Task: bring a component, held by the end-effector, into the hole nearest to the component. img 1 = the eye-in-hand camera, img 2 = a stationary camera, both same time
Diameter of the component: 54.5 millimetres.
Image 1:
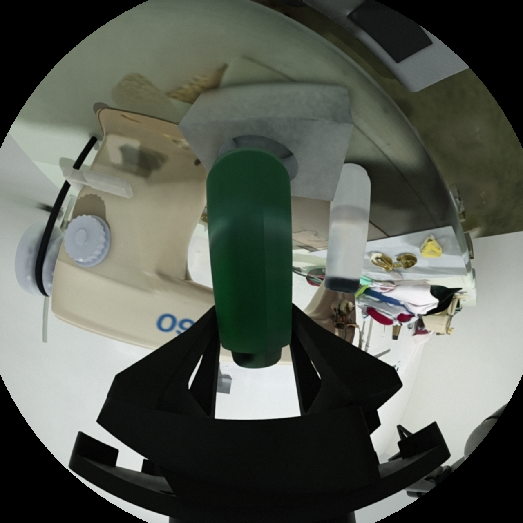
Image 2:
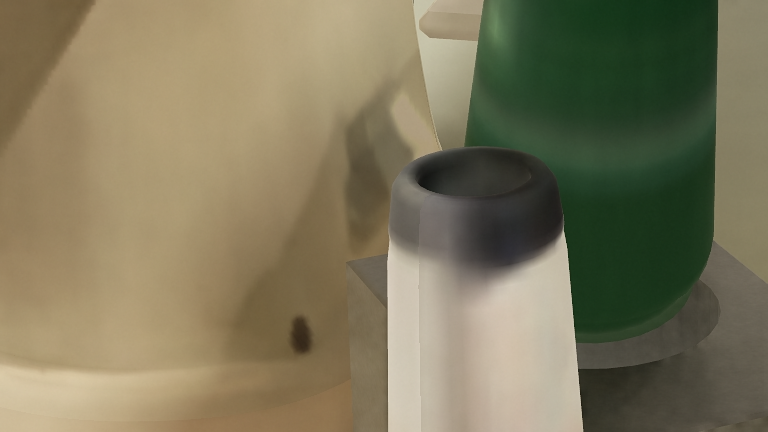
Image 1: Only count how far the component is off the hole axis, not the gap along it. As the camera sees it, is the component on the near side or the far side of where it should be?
the far side

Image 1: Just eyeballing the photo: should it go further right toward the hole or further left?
It should go further right.

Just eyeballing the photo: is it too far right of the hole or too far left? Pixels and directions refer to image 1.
It's too far left.

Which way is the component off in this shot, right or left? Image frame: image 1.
It's off to the left.

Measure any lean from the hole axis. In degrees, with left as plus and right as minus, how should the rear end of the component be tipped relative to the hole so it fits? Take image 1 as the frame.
+15°
